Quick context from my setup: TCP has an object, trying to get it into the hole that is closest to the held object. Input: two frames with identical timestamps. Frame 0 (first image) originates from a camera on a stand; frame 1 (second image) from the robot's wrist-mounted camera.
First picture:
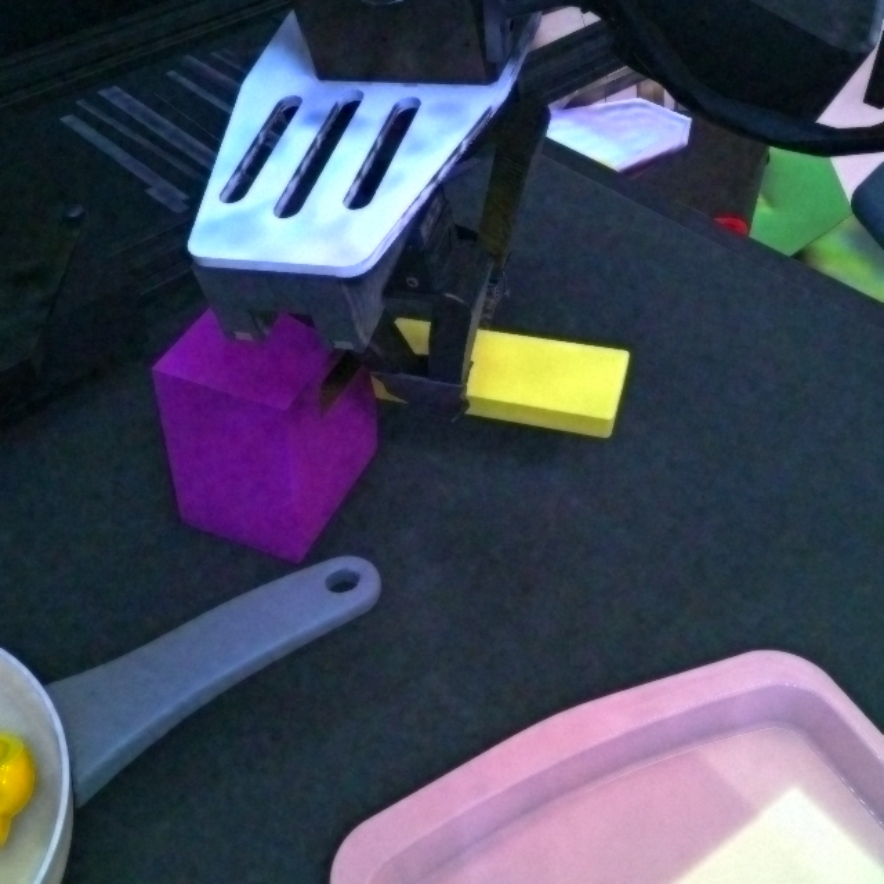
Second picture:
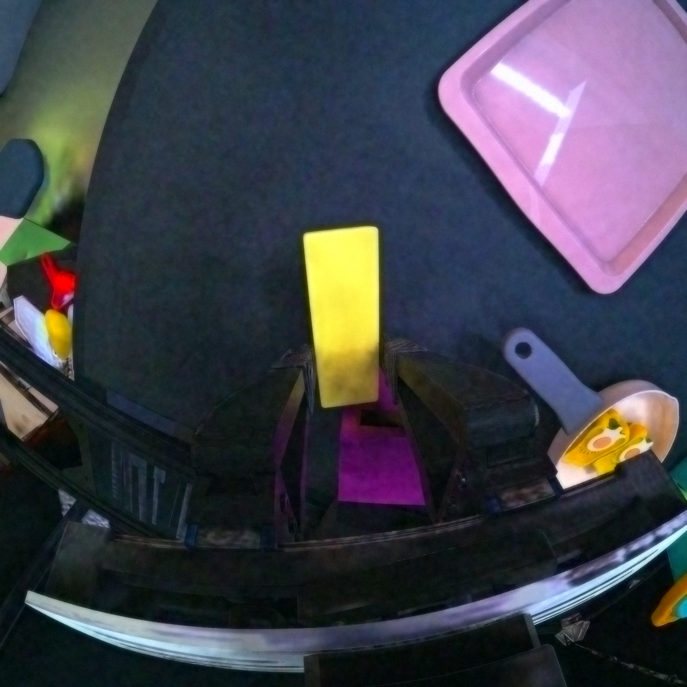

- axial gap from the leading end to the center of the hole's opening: 4 mm
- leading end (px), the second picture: (348, 399)
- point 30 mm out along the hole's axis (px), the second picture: (398, 358)
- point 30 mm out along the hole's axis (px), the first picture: (434, 399)
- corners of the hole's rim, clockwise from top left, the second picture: (361, 409), (421, 412), (424, 428), (360, 425)
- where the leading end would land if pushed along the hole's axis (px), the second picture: (348, 406)
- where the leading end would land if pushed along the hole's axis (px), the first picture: (372, 353)
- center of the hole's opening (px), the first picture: (343, 372)
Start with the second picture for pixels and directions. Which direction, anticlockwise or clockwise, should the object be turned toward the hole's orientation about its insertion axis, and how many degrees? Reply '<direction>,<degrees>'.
clockwise,12
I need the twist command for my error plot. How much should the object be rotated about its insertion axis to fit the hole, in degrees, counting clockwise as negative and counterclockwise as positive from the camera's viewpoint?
-12°
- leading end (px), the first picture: (384, 356)
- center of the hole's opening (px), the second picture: (392, 418)
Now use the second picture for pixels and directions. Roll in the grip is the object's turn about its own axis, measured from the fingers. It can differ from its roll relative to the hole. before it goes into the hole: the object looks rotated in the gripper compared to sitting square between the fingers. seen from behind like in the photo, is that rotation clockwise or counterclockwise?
counterclockwise
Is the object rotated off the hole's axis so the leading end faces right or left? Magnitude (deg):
right, 4 degrees
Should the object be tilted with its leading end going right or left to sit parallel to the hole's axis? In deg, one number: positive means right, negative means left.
-4
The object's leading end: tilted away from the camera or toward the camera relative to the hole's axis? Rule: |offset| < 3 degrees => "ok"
away
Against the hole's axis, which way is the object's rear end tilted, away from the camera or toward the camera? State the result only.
toward
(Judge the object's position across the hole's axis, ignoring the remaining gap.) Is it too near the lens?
No
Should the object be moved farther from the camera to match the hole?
No
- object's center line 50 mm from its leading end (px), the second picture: (342, 295)
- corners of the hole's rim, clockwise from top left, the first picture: (363, 330), (364, 361), (323, 415), (321, 384)
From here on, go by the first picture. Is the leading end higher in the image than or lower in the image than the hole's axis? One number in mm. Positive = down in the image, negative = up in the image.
-8
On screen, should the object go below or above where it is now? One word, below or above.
below
